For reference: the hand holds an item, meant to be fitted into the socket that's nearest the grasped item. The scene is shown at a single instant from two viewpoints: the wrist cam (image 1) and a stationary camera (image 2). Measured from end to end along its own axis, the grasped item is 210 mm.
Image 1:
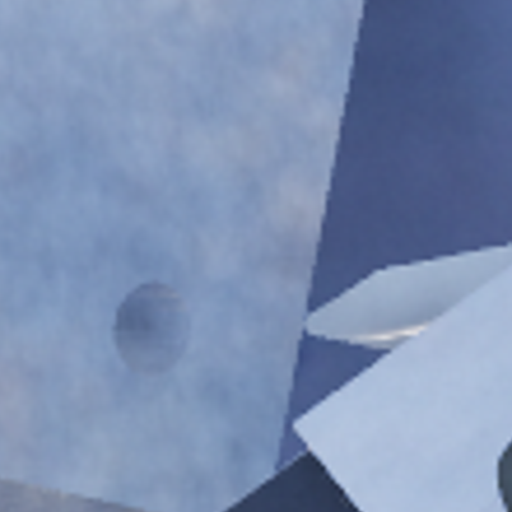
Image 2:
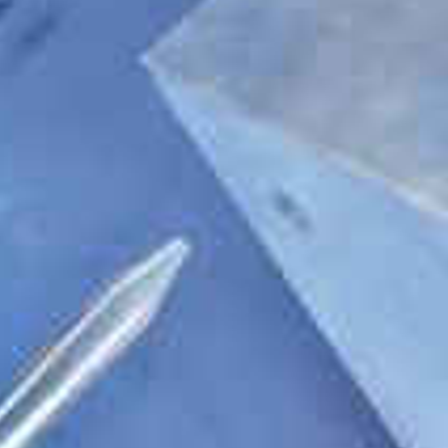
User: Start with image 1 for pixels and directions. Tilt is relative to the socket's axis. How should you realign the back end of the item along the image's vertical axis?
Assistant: Tilt it down
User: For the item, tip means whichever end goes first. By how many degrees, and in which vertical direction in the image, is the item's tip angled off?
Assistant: 7° down
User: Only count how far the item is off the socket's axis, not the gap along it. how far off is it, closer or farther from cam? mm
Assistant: farther, 8.0 mm
